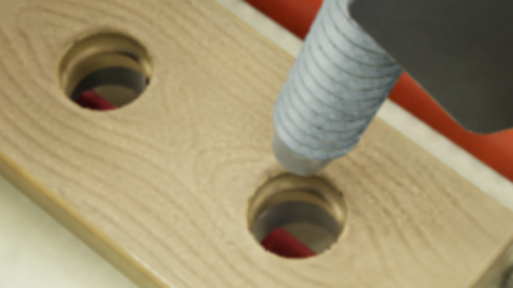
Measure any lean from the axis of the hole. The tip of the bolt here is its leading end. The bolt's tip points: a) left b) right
a
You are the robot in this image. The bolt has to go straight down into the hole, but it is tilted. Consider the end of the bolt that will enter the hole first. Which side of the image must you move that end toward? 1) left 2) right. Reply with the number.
2
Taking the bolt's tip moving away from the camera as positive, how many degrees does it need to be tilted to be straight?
-3°
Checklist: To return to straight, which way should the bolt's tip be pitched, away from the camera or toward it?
The tip should be pitched 3° toward the camera.
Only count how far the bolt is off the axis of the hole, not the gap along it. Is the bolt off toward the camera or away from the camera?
away from the camera
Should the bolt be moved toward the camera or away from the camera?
toward the camera
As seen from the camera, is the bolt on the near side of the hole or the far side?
far
